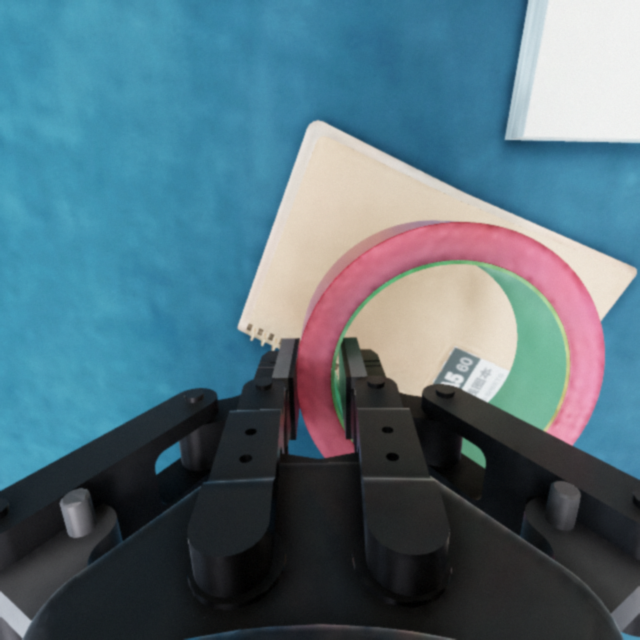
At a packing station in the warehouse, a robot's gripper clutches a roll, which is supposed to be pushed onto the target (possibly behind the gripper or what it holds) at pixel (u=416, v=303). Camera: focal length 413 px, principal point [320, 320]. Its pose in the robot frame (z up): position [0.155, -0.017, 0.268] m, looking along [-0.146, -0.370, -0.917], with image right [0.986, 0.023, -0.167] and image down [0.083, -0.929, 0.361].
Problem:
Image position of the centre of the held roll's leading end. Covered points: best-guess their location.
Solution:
[424, 346]

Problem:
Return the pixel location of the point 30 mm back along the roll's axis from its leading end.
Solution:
[444, 373]

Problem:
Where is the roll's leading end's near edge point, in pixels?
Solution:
[403, 223]

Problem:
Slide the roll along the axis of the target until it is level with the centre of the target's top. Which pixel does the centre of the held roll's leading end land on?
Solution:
[414, 281]

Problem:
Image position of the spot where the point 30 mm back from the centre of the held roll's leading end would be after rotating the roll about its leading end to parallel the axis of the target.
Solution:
[429, 382]

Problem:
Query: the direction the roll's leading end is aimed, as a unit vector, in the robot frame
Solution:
[-0.16, -0.13, -0.98]

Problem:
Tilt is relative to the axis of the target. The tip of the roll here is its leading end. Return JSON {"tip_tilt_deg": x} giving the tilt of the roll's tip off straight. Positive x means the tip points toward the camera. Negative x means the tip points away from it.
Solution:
{"tip_tilt_deg": -5}

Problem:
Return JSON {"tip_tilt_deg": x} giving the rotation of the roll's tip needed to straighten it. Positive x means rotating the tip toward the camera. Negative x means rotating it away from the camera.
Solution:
{"tip_tilt_deg": 5}

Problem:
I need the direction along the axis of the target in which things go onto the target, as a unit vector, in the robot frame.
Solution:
[0.00, 0.00, -1.00]

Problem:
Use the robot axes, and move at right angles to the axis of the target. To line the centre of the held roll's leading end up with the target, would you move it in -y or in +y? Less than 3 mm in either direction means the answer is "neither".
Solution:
-y

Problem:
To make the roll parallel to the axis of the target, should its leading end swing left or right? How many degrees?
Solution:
Right, 11°

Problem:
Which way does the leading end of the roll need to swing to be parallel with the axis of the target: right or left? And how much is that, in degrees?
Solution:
Right, 11°

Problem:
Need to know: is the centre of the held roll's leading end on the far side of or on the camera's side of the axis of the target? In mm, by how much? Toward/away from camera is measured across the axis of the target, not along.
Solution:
Camera's side, 15.0 mm

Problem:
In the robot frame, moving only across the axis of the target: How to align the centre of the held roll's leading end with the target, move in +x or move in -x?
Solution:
+x
